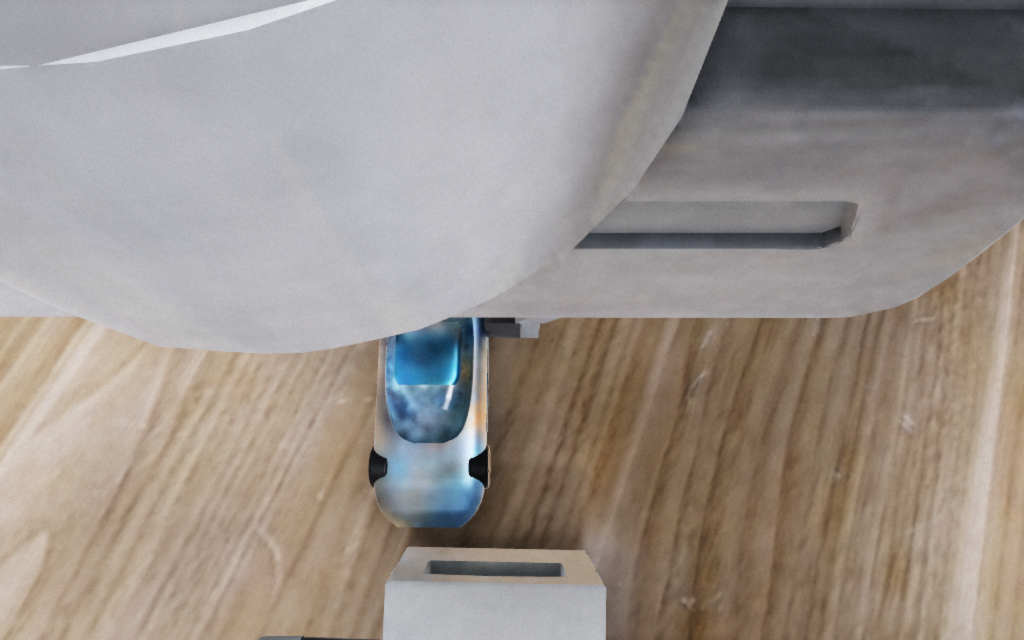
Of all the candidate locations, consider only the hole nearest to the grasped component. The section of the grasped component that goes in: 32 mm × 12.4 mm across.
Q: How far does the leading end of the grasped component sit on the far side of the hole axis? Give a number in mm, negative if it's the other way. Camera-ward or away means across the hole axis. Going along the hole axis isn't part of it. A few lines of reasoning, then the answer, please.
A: Leading end at (428, 527), hole at (495, 568)
Gap along the axis ≈ 5.8 mm
Pushed straight in, it lands at (428, 550)
Its miss has a component of 17.7 px away from the camera
Scale that way ≈ 0.98 px/mm
Offset = 17.7 / 0.98 = 18.1 mm
Answer: 18.1
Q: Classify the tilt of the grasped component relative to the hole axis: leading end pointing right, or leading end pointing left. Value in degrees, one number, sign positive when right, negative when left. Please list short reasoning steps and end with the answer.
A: Leading end at (428, 527)
50 mm back along its center line: (435, 341)
If it were straight, that would be at (436, 338)
The difference has a component of 2.2 px left
At about 3.63 px/mm, that's 2.2 / 3.63 = 0.6 mm
Its rear end leans asin(0.6 / 50) = 1° that way, so its leading end points right
Answer: 1
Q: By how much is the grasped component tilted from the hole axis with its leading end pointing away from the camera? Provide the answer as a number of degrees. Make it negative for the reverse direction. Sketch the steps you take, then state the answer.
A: If it were straight, the grasped component would be seen about 79° from end-on
It's seen about 87° from end-on
Its rear end leans 87 - 79 = 8° away from the camera, so its leading end points towards the camera
Answer: -8
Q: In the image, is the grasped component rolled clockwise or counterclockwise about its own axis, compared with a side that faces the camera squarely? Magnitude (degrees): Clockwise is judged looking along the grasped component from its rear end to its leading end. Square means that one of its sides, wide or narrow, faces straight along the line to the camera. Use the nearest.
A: Clockwise, 9 degrees
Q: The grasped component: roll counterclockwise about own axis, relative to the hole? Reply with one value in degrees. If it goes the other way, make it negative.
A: -3
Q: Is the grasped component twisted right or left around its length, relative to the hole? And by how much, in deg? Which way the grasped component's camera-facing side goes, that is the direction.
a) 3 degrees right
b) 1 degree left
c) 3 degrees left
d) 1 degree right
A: c
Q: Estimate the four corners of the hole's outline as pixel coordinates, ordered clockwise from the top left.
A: (428, 560), (562, 563), (567, 577), (422, 574)
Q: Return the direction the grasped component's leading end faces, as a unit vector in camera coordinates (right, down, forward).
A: [0.00, 0.97, -0.24]
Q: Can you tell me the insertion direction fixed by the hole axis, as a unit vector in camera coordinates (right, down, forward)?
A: [-0.03, 0.99, -0.11]
